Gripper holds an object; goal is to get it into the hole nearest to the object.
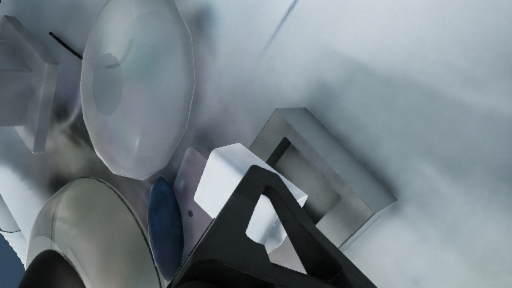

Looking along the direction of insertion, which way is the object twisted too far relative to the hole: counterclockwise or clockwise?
counterclockwise
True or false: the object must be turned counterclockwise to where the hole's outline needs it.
False
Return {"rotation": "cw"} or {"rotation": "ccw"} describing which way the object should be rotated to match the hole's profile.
{"rotation": "cw"}
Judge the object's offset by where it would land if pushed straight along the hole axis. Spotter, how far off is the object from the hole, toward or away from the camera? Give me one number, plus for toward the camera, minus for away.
-3 mm
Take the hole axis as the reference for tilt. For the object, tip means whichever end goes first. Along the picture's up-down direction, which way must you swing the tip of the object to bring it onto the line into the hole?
Downward
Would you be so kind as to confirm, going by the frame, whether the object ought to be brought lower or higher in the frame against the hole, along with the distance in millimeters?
Lower, 2 mm
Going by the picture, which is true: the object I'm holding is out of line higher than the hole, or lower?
higher
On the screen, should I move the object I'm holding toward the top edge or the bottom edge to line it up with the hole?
bottom
